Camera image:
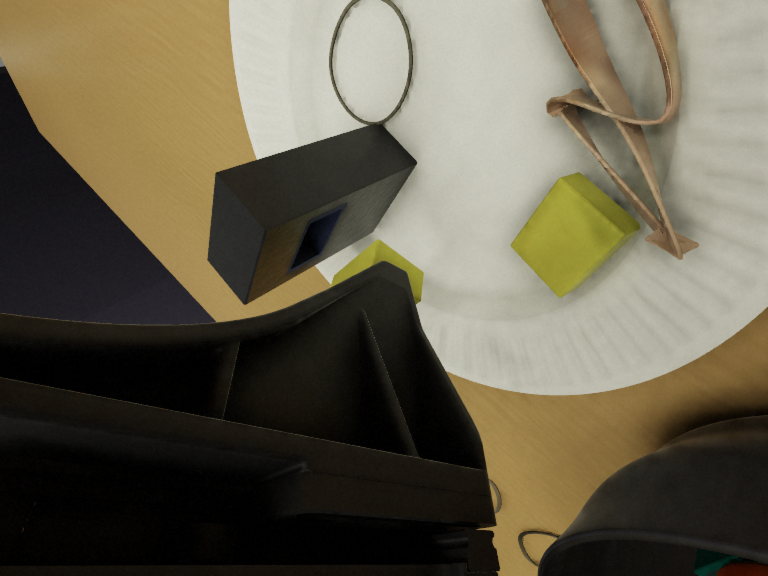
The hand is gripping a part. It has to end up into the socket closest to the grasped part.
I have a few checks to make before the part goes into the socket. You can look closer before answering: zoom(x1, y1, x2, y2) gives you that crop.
zoom(250, 150, 410, 310)
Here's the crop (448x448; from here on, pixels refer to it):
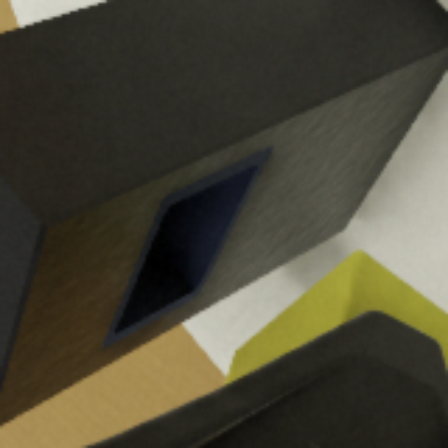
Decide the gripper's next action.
Tilt the part's rear end 14.4° left and 31.0° toward the camera, pivoting on its leading end. Twist it 10.5° counterclockwise, as seen from its rear end. Move the part 2.5 mm left and 1.7 mm away from the camera. Then push it straight in.
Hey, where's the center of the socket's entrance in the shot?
(183, 253)
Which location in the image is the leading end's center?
(281, 339)
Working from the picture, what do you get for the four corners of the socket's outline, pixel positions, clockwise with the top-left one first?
(167, 206), (259, 162), (196, 289), (113, 335)
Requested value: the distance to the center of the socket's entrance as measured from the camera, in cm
16.0 cm
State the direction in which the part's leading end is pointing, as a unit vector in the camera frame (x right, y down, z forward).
[-0.76, -0.51, -0.41]
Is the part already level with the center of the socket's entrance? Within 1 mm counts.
no
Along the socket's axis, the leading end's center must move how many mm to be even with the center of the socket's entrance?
19.4 mm
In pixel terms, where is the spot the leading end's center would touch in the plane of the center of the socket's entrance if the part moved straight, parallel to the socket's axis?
(193, 238)
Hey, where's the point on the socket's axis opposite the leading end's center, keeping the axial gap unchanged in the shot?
(270, 352)
